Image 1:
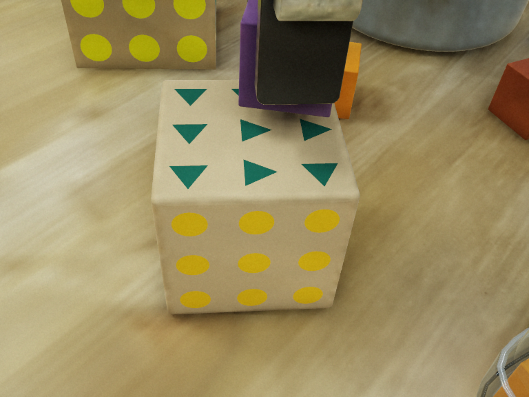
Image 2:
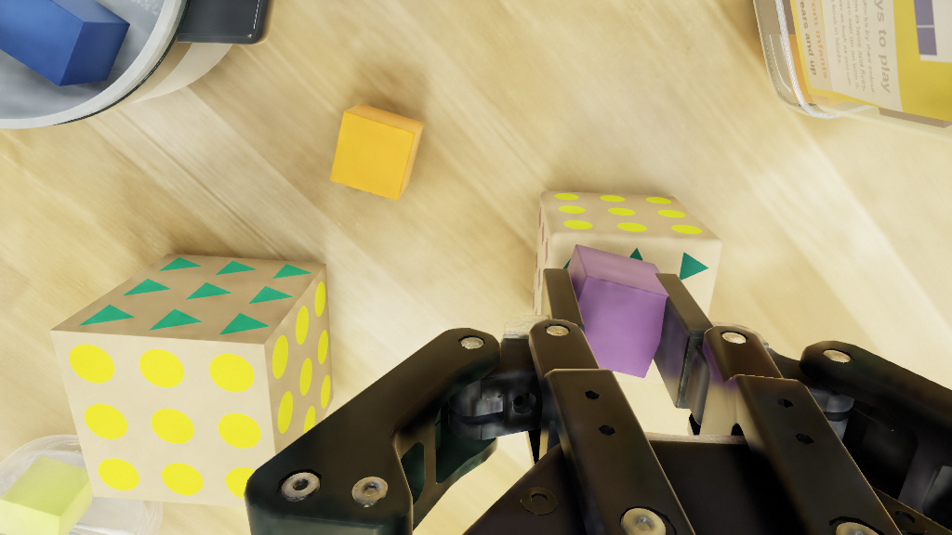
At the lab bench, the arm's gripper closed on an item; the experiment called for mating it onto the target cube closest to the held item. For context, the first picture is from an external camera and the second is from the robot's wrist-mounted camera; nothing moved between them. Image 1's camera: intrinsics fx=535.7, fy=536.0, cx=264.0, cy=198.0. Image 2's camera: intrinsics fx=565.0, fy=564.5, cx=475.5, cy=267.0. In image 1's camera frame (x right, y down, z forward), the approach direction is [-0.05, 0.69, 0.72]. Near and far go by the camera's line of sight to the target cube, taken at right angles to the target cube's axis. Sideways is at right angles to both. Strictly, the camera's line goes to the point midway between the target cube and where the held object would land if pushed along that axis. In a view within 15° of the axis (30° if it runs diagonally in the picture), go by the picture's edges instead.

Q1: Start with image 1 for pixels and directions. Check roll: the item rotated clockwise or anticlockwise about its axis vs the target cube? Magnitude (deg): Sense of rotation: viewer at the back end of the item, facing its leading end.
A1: clockwise, 12.2 degrees
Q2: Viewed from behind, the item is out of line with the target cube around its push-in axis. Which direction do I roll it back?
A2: Counterclockwise
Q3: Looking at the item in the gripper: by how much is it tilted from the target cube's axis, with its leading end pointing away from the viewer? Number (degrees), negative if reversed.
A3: -0.5
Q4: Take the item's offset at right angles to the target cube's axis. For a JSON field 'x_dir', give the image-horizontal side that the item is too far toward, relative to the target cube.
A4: right
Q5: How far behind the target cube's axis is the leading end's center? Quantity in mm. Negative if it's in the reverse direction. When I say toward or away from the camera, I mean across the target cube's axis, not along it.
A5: 12.0
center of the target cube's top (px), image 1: x=251, y=130
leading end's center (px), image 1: x=288, y=87
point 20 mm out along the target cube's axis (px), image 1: x=253, y=69
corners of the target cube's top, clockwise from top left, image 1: x=161, y=77, x=328, y=77, x=361, y=194, x=150, y=199
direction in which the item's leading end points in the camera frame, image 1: [-0.05, 0.70, 0.71]
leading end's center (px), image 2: x=602, y=290
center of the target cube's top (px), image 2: x=627, y=314
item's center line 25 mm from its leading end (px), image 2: x=616, y=328
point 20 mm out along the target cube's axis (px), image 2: x=640, y=345
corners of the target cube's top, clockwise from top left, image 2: x=552, y=233, x=725, y=241, x=694, y=387, x=539, y=379
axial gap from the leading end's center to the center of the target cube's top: 7.2 mm
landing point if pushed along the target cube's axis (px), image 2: x=598, y=281
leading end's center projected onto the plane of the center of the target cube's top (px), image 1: x=286, y=107
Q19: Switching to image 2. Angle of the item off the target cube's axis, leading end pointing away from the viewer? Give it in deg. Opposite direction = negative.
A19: 0.5
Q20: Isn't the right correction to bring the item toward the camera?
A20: No
